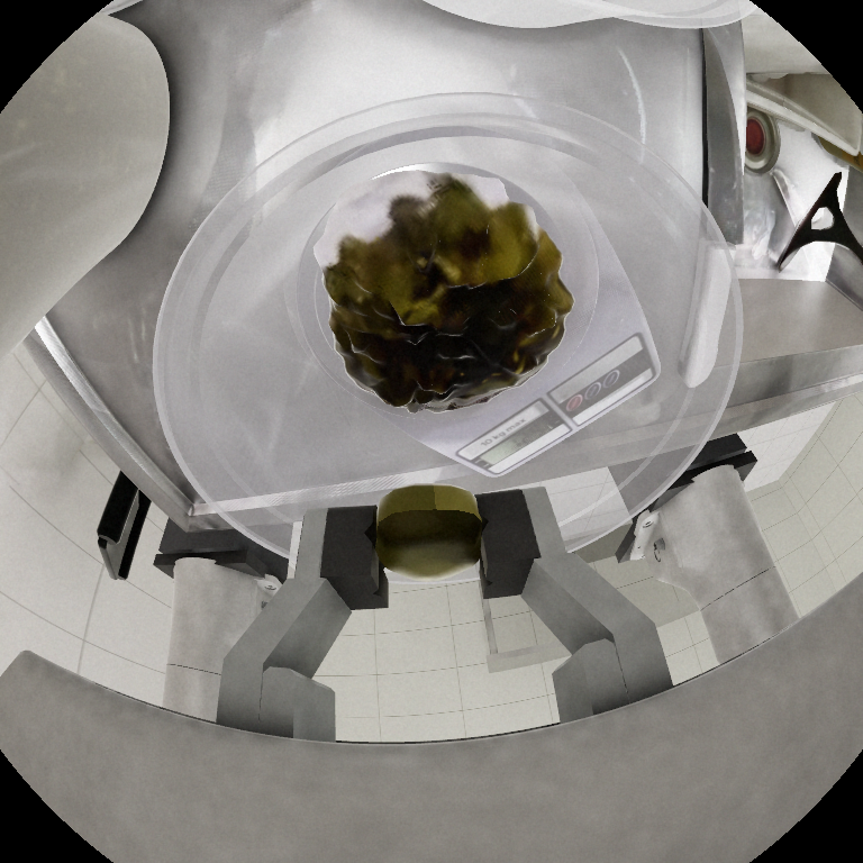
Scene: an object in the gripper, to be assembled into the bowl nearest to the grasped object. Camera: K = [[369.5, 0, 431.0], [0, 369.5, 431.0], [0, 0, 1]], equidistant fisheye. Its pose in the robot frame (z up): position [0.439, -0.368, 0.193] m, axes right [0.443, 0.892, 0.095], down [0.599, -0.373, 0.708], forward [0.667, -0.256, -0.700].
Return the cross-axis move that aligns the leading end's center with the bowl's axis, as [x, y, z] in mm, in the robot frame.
[7.2, 11.8, 0.0]

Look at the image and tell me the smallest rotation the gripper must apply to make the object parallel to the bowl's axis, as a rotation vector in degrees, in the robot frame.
[-1, 1, 0]

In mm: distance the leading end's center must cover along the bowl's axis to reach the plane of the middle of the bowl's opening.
14.1 mm

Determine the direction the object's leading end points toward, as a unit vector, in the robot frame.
[0.03, 0.02, -1.00]

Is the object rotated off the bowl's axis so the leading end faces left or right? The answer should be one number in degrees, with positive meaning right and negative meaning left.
+1.4

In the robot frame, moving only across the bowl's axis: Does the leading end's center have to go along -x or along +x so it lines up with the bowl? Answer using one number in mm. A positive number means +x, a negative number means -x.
+7.2

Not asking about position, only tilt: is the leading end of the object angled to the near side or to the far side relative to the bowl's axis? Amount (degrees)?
1.1 degrees to the far side

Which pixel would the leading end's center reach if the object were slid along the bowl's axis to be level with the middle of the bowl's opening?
(421, 467)

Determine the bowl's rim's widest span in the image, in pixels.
576

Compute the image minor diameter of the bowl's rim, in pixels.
458

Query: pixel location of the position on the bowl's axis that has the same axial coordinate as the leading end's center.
(487, 514)

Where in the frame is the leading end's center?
(426, 517)

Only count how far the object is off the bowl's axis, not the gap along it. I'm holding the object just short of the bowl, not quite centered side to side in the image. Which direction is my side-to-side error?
Leftward.

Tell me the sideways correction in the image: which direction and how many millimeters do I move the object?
Right, 13.4 mm

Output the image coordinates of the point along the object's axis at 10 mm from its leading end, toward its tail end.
(429, 558)

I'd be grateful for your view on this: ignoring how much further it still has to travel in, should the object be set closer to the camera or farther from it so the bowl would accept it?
farther

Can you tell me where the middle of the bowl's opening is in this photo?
(476, 466)

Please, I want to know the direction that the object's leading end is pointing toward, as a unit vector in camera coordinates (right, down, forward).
[-0.07, -0.70, 0.71]
